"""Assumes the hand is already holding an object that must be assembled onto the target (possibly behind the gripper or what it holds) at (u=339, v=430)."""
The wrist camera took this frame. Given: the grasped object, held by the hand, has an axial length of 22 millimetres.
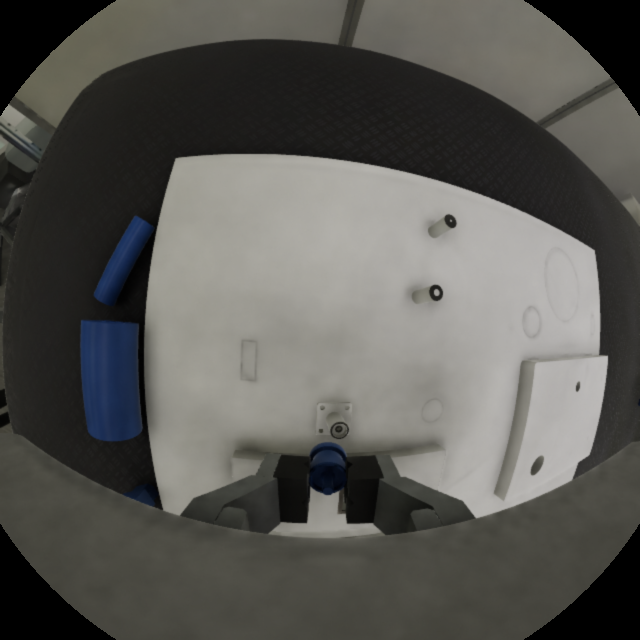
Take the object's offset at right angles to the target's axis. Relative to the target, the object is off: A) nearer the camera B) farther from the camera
B
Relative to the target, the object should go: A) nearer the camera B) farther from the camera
A
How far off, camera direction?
1.2 mm too far from the camera.
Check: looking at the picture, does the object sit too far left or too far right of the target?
Too far left
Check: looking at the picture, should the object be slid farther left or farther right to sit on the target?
Farther right
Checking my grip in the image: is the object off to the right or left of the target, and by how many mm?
Left, 8.7 mm
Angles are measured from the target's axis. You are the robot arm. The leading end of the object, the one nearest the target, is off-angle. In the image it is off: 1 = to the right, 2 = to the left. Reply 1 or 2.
1
